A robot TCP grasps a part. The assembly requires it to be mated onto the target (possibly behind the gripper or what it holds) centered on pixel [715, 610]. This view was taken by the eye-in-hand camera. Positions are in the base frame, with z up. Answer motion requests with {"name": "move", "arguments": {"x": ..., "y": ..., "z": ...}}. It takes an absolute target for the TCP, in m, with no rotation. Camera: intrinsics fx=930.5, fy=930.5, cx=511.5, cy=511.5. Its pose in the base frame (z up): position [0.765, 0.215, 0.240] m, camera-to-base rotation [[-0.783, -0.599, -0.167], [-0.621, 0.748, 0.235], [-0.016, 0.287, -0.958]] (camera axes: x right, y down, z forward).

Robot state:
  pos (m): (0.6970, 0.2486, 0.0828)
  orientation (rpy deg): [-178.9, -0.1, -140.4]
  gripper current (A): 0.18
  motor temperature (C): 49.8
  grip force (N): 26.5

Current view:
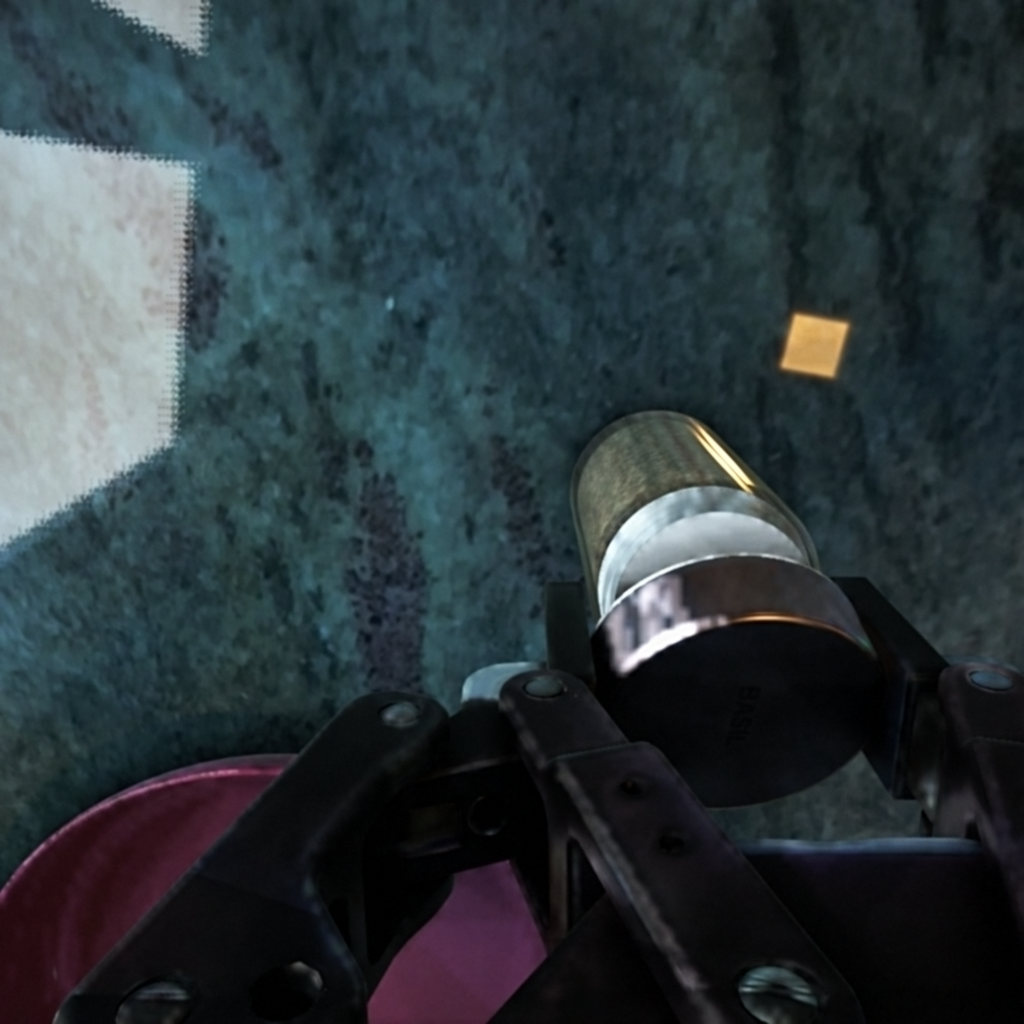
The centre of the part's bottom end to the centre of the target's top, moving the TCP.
{"name": "move", "arguments": {"x": 0.6954, "y": 0.2462, "z": 0.0653}}
